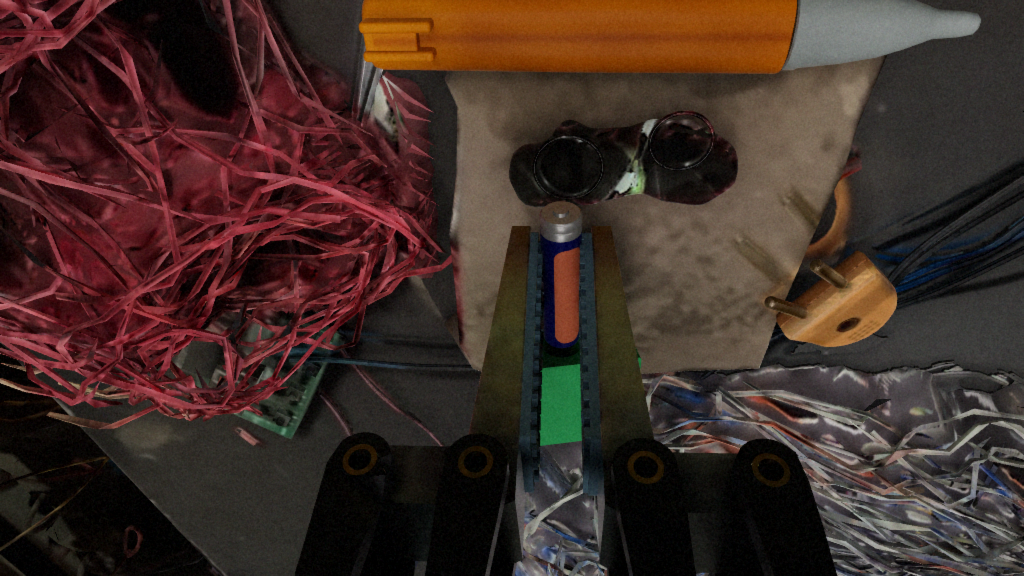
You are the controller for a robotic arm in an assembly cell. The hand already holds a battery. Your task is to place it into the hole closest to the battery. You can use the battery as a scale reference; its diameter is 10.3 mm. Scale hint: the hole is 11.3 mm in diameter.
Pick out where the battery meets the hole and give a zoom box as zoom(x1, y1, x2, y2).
zoom(460, 190, 660, 390)
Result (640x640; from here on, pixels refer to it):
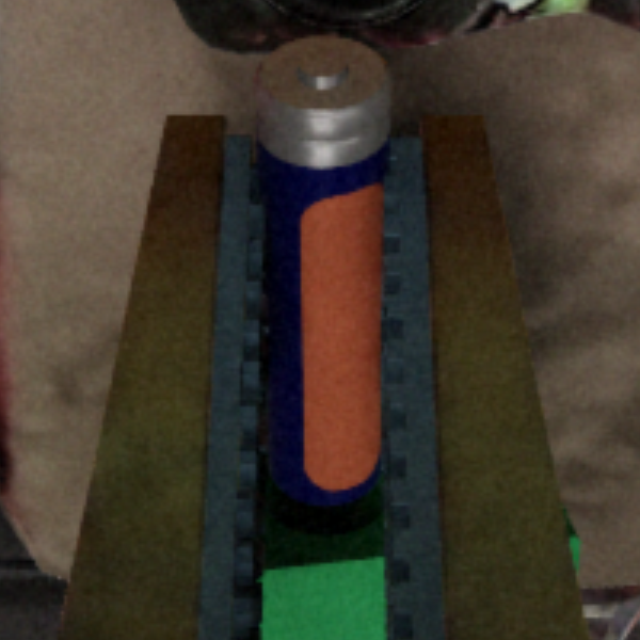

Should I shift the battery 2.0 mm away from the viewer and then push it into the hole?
Not yet. Swing the battery's rear end 9° away from the viewer, pivoting on its leading end. Then make that move, and push it straight in.

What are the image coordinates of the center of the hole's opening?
(323, 495)

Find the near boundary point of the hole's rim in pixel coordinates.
(322, 535)

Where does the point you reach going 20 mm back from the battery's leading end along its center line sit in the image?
(324, 302)

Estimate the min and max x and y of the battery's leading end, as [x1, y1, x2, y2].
[268, 425, 383, 510]

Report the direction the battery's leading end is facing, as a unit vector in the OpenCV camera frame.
[0.06, 0.73, 0.68]

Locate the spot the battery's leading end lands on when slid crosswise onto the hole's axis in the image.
(325, 452)

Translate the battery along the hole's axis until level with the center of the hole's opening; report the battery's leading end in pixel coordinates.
(324, 509)

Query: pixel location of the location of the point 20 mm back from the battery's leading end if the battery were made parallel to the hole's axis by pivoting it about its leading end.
(330, 279)
